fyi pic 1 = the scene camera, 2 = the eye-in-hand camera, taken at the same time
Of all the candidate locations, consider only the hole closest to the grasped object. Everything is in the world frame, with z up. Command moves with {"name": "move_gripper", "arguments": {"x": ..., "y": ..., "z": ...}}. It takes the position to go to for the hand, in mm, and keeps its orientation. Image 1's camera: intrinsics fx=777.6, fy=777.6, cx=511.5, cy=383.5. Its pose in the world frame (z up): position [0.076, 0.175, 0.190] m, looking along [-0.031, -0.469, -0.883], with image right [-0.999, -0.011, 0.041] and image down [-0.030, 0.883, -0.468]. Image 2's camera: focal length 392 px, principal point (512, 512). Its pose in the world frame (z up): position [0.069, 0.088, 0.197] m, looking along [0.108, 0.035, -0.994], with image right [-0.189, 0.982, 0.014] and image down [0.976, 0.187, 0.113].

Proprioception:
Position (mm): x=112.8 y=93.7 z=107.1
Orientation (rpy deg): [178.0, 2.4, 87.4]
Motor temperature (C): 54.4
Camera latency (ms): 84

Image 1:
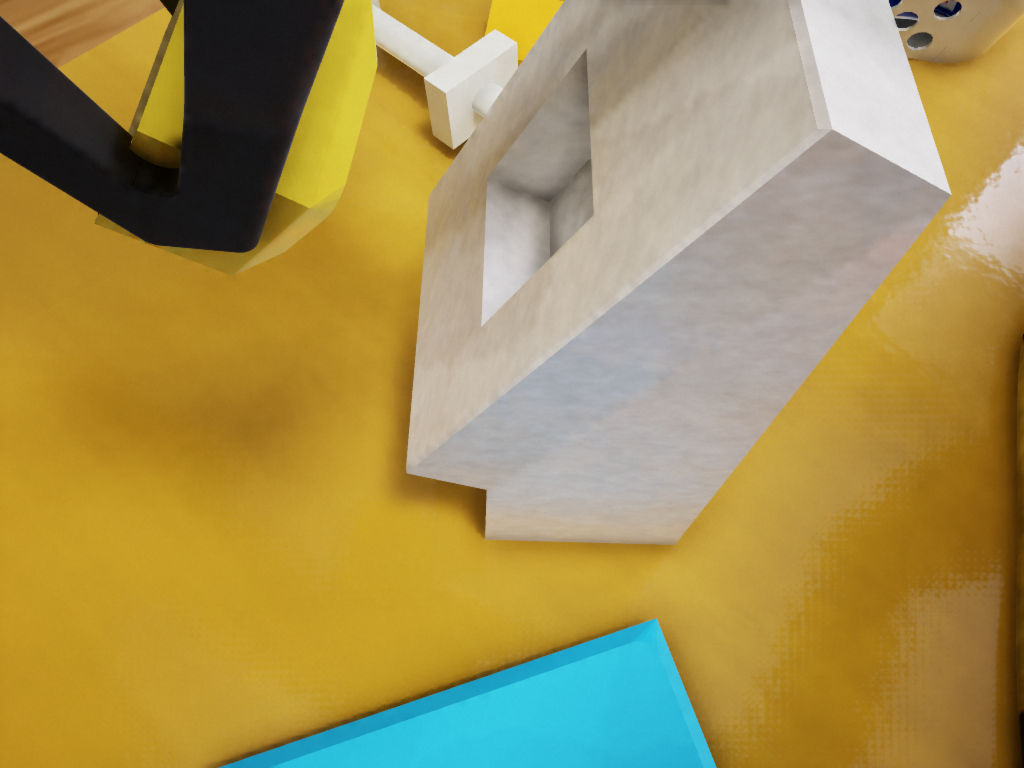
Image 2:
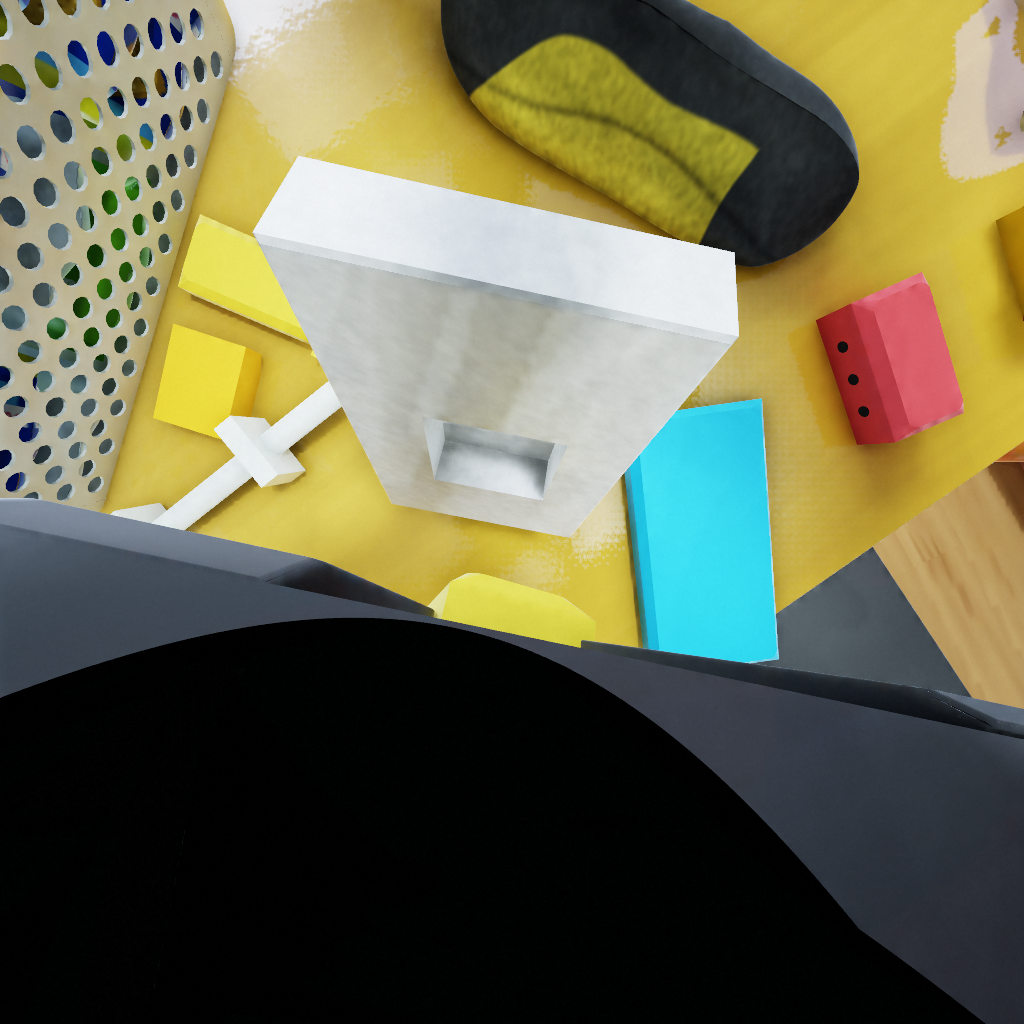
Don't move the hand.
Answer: {"name": "move_gripper", "arguments": {"x": 112.8, "y": 93.7, "z": 107.1}}
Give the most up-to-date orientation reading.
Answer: [178.0, 2.4, 87.4]
